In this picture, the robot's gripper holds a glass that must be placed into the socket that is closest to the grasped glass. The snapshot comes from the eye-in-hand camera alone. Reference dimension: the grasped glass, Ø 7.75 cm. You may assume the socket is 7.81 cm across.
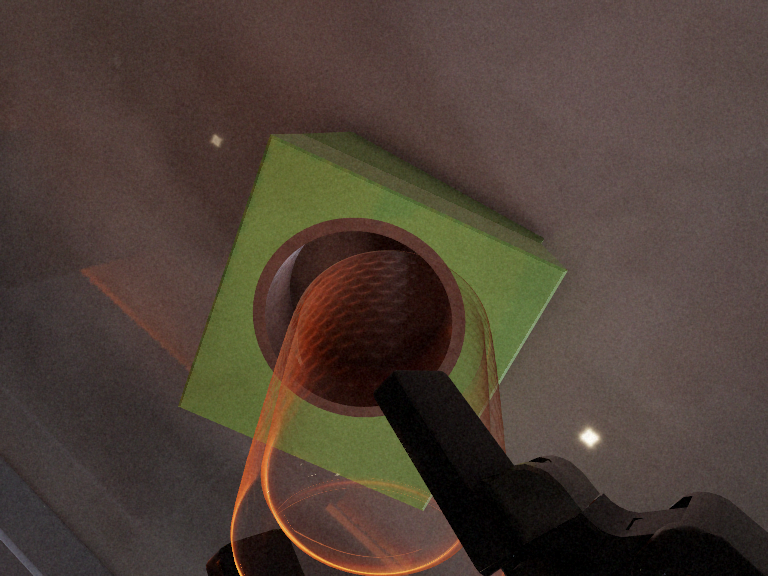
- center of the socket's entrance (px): [357, 324]
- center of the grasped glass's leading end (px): [390, 343]
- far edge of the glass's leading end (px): [366, 419]
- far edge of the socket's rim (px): [336, 403]
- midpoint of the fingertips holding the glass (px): [311, 450]
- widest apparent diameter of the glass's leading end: 199 px
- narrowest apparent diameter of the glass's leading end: 172 px
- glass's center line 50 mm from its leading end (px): [381, 428]
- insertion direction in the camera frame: [0.09, -0.31, 0.95]
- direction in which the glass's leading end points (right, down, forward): [0.06, -0.40, 0.91]
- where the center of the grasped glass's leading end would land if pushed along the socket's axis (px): [392, 331]
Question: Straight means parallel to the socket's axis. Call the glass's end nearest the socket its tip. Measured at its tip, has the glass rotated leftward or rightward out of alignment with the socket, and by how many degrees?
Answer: Leftward, 3°
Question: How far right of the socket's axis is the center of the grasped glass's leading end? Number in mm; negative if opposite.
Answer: +14.7
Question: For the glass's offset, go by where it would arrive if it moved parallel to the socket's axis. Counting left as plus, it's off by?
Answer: -14.7 mm
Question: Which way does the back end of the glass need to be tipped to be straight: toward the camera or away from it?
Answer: The back end needs to be tipped toward the camera.
